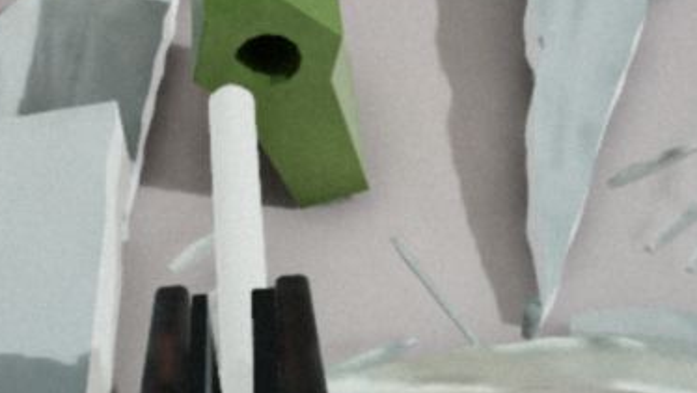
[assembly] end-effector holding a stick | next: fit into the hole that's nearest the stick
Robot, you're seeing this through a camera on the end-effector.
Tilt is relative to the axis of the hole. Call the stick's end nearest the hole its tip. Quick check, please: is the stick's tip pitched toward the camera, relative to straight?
Yes
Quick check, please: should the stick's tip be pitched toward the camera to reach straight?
No
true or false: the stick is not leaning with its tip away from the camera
true
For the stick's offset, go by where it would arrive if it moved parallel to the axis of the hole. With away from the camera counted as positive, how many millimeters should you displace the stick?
-1 mm
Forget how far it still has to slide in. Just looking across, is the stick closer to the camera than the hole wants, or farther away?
farther away
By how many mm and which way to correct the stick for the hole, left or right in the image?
6 mm right
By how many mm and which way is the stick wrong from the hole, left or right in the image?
6 mm left
